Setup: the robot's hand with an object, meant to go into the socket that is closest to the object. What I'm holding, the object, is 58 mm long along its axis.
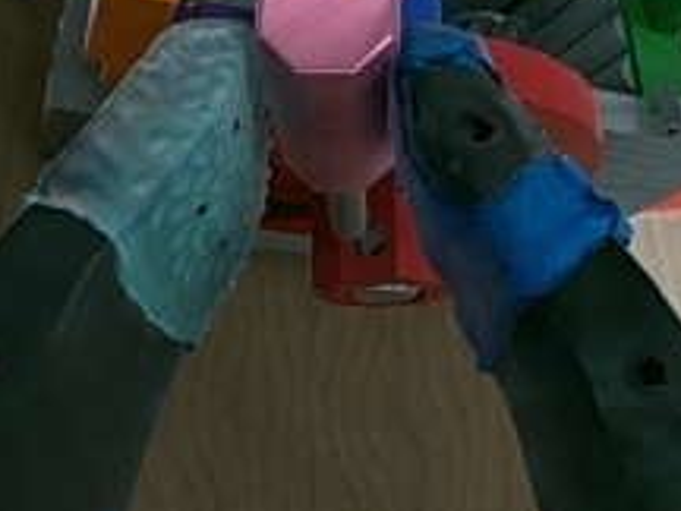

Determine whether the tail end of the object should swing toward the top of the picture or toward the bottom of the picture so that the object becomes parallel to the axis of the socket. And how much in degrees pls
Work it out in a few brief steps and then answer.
Leading end at (349, 227)
50 mm back along its center line: (331, 57)
If it were straight, that would be at (215, 81)
The difference has a component of 20.9 px toward the top of the picture
At about 9.94 px/mm, that's 20.9 / 9.94 = 2.1 mm
Its tail end leans asin(2.1 / 50) = 2° that way, so its leading end points toward the bottom of the picture
Answer: Down, 2°
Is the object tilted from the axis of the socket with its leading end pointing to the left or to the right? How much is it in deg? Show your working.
Leading end at (349, 227)
50 mm back along its center line: (331, 57)
If it were straight, that would be at (215, 81)
The difference has a component of 110.3 px to the right
At about 10.46 px/mm, that's 110.3 / 10.46 = 10.5 mm
Its tail end leans asin(10.5 / 50) = 12° that way, so its leading end points to the left
Answer: Left, 12°
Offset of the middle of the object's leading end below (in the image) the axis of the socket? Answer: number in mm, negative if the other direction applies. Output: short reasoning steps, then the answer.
Leading end at (349, 227), socket at (367, 238)
Gap along the axis ≈ 12.2 mm
Pushed straight in, it lands at (368, 247)
Its miss has a component of 9.5 px toward the bottom of the picture
Scale that way ≈ 6.18 px/mm
Offset = 9.5 / 6.18 = 1.5 mm
Answer: 1.5
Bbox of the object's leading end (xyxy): [333, 212, 365, 242]
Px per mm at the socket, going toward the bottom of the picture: 6.2
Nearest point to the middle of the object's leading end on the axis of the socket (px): (348, 217)
